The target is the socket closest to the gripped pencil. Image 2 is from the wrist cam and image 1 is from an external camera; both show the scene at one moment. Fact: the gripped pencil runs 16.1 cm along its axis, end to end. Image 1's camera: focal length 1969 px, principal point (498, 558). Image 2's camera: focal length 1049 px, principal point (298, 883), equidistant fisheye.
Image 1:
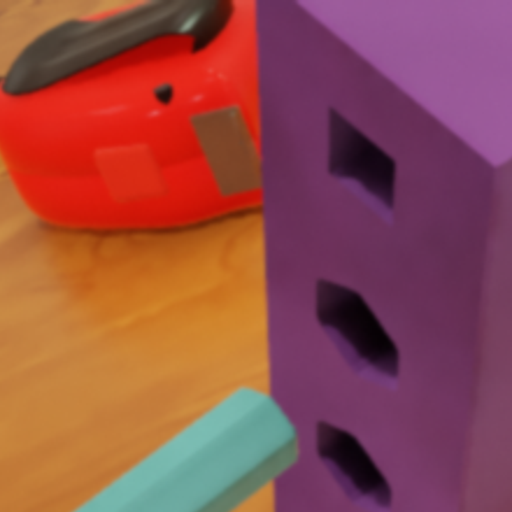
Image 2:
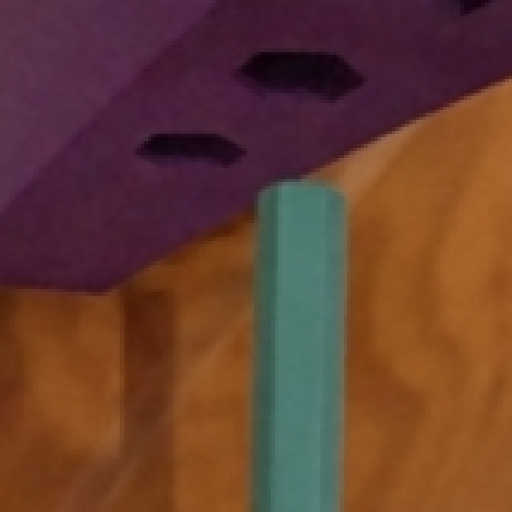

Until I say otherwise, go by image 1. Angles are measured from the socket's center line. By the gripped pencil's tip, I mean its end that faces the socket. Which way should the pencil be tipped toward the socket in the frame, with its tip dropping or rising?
dropping
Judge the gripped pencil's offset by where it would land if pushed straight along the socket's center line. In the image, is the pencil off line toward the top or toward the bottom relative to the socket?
Toward the bottom
